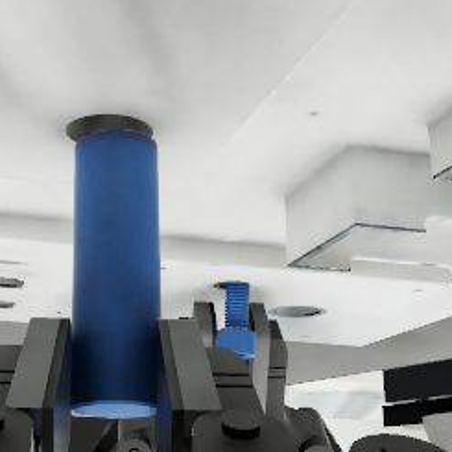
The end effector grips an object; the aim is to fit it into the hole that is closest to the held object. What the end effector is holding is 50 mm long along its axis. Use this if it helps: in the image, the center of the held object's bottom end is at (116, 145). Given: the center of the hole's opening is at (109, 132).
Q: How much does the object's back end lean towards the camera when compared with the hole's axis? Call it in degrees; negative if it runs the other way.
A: +3
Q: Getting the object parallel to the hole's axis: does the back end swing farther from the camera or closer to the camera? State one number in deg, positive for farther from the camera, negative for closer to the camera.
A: +3
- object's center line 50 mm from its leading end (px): (115, 409)
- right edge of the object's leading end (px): (157, 145)
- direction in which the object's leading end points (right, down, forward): [0.01, -0.93, 0.37]
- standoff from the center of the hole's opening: 2.7 mm
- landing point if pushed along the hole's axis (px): (116, 132)
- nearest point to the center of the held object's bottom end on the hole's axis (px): (108, 146)
